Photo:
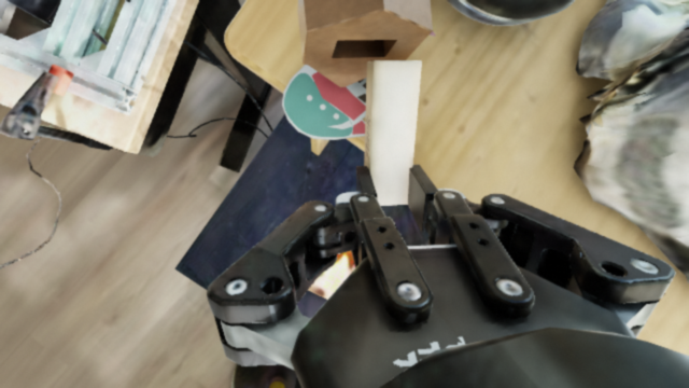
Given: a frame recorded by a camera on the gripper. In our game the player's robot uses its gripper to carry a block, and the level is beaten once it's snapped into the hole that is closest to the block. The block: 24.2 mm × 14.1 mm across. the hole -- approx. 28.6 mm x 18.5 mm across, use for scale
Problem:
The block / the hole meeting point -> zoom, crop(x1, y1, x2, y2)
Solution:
crop(320, 0, 540, 220)
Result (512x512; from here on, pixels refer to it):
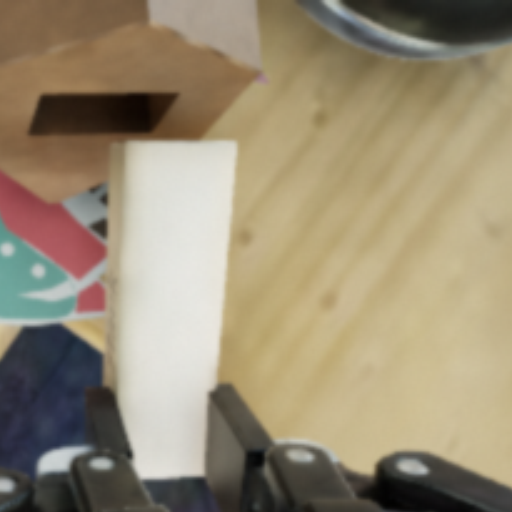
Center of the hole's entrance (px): (100, 115)
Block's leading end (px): (171, 142)
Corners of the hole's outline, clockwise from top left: (40, 93), (180, 92), (151, 133), (26, 135)
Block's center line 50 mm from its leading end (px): (158, 371)
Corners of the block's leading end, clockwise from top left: (108, 143), (124, 140), (238, 141), (213, 143)
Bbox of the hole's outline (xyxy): [26, 92, 180, 135]
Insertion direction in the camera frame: [-0.10, -0.99, -0.03]
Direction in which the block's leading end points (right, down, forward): [0.00, -0.93, -0.37]
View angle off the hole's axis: 67 degrees
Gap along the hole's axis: 0.60 cm
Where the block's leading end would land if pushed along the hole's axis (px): (168, 113)
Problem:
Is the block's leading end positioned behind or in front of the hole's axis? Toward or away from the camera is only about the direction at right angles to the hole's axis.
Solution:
Behind
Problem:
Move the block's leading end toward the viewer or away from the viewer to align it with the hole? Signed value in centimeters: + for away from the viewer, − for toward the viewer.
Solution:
-0.49
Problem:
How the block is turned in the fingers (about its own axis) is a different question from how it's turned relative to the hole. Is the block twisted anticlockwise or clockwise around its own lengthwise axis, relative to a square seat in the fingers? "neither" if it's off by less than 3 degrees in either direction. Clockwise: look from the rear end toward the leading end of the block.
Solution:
Clockwise
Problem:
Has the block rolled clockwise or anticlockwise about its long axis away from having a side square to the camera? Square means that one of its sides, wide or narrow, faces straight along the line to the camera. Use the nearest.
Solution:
Clockwise
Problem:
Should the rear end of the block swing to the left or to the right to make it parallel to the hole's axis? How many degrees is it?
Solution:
Right, 8 degrees
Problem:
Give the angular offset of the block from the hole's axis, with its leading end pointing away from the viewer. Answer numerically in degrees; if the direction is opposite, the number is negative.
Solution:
-19
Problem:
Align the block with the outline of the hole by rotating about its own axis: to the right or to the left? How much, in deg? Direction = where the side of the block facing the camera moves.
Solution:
Right, 3 degrees
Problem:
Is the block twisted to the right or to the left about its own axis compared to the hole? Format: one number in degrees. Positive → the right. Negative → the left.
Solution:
-3
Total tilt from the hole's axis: 21 degrees
